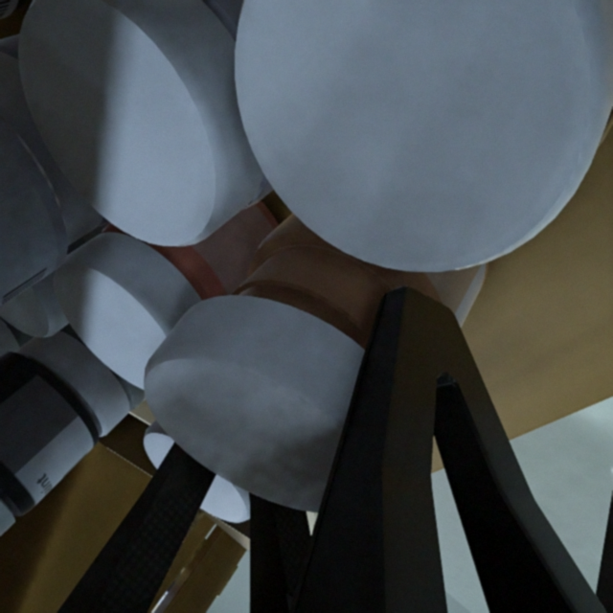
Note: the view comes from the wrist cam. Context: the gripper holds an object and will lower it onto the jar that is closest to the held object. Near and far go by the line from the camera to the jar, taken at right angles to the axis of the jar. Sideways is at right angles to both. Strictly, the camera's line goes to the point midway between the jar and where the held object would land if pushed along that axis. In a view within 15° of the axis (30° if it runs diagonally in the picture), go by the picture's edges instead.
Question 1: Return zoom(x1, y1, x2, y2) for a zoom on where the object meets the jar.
zoom(160, 120, 540, 500)
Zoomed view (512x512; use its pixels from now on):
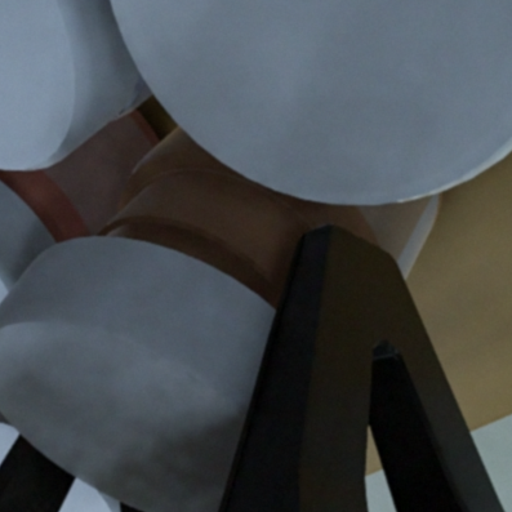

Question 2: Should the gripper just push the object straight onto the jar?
Not yet. Tilt the object's tail end 9° left, pivoting on its leading end. Move the object 2.1 mm to the far side. Then push it straight on.
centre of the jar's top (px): (194, 327)
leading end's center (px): (169, 355)
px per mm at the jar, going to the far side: 3.7
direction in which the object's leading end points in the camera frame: [0.38, -0.67, 0.64]
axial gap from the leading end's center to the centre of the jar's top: 7.7 mm
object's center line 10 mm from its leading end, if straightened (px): (130, 406)
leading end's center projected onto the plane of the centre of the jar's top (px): (197, 320)
